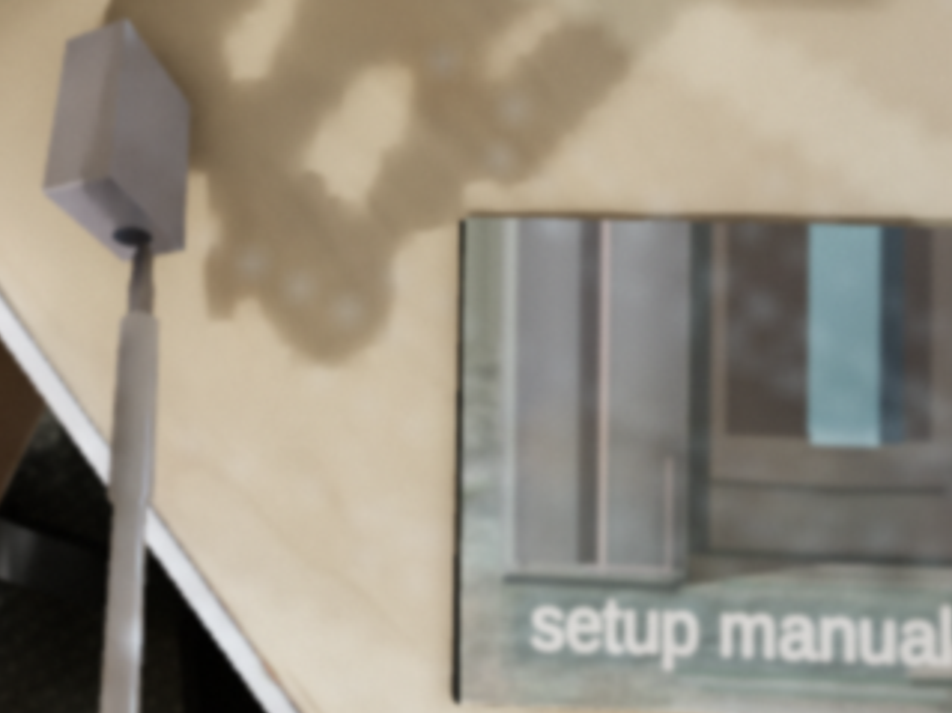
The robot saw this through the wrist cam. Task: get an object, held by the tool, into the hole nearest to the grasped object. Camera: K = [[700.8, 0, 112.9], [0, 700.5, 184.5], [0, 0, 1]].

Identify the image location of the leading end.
(143, 244)

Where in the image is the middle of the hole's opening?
(132, 237)

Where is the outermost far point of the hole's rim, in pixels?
(131, 246)

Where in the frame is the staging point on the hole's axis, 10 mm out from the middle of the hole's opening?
(129, 274)

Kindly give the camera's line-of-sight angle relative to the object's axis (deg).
53 deg

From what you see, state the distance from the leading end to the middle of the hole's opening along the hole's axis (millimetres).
1.5 mm

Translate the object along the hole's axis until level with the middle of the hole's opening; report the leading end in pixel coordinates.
(144, 238)

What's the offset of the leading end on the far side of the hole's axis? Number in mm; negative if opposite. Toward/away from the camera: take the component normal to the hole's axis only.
0.3

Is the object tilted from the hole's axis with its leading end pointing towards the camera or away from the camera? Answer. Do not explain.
away

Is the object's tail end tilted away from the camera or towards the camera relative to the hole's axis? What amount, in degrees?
towards, 9 deg

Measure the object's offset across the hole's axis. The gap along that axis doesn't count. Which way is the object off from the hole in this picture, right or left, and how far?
Right, 2.9 mm

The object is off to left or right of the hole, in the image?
Right
